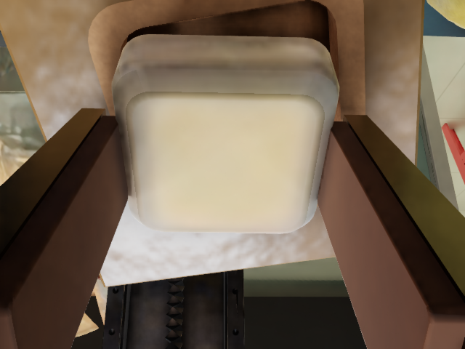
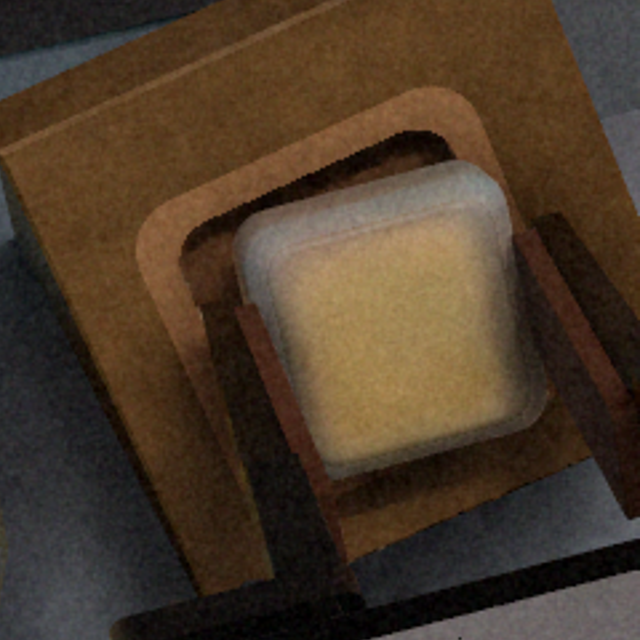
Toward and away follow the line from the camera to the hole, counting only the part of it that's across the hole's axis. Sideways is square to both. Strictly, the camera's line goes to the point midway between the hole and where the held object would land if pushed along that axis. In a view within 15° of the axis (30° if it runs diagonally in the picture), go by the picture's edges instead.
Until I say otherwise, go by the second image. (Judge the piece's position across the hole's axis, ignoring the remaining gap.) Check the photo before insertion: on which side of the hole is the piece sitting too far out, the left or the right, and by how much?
The right, 2.4 mm
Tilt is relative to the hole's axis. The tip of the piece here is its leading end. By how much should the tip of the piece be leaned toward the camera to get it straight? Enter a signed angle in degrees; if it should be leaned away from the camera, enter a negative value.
9°
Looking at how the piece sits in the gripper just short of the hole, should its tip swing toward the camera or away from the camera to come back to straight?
Its tip should swing 9° toward the camera.
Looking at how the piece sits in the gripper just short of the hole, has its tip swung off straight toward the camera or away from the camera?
Its tip has swung 9° away from the camera.
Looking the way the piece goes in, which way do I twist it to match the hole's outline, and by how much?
Counterclockwise, 11°
